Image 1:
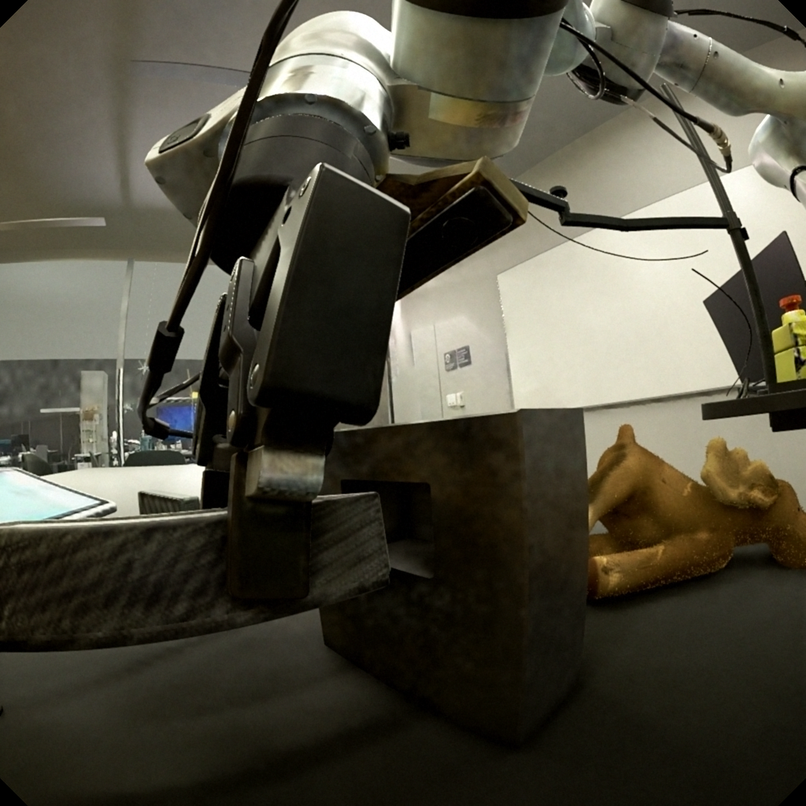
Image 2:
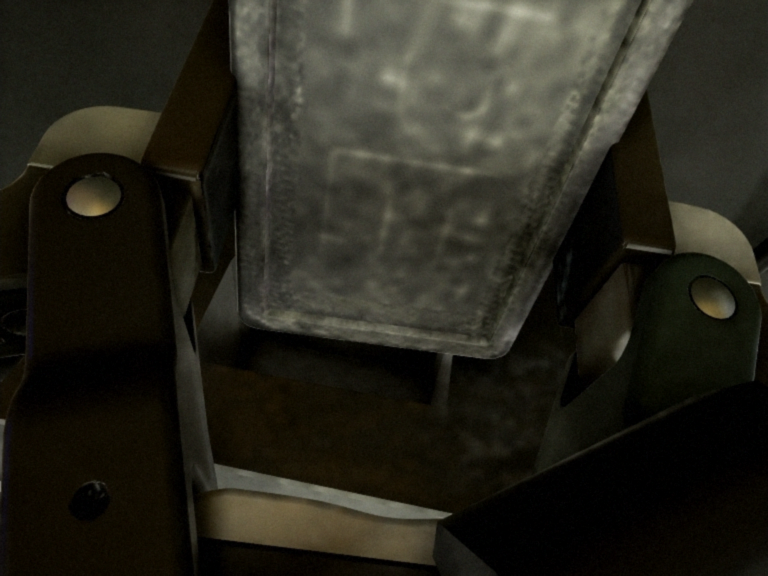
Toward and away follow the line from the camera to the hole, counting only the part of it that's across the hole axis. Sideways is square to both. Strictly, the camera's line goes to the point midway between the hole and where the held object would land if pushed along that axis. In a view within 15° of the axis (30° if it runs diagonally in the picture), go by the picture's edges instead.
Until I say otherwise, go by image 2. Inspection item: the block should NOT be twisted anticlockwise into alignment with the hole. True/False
True
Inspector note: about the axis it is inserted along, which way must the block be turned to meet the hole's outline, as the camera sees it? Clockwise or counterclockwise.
clockwise
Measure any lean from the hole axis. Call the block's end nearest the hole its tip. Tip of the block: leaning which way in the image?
Left
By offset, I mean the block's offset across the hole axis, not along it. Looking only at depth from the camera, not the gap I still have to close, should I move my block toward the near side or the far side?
Toward the near side.
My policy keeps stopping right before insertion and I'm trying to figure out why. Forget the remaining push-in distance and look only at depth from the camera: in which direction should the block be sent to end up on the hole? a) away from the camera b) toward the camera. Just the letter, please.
b
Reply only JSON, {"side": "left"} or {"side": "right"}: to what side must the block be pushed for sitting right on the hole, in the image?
{"side": "left"}
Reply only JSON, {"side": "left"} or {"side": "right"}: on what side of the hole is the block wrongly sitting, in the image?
{"side": "right"}
